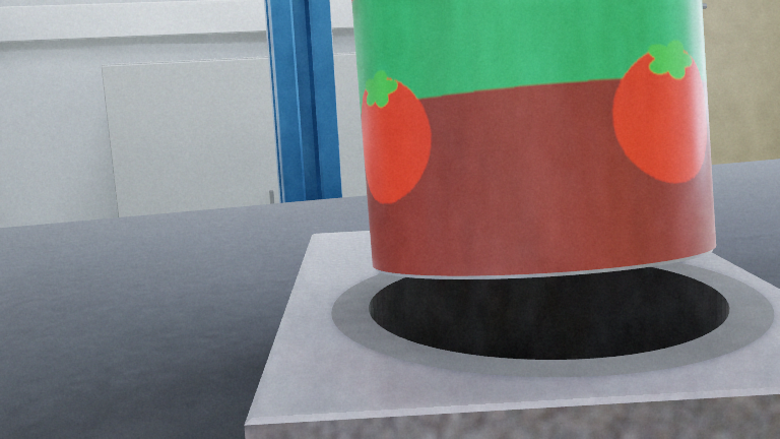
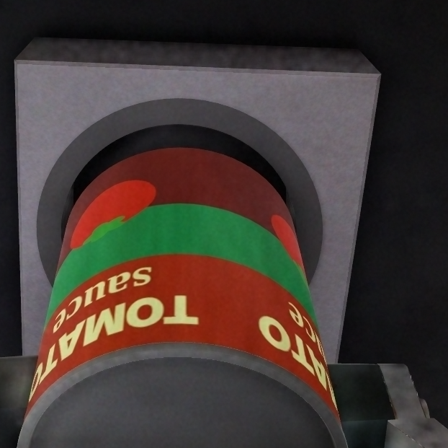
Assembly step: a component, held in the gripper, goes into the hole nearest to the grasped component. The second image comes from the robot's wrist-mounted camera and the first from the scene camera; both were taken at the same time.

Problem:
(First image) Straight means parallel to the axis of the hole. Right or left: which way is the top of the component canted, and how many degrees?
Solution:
Left, 3 degrees
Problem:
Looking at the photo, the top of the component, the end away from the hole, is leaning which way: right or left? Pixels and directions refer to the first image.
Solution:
left
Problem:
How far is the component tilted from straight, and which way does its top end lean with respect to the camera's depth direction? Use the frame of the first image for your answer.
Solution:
7 degrees, top end away from the camera
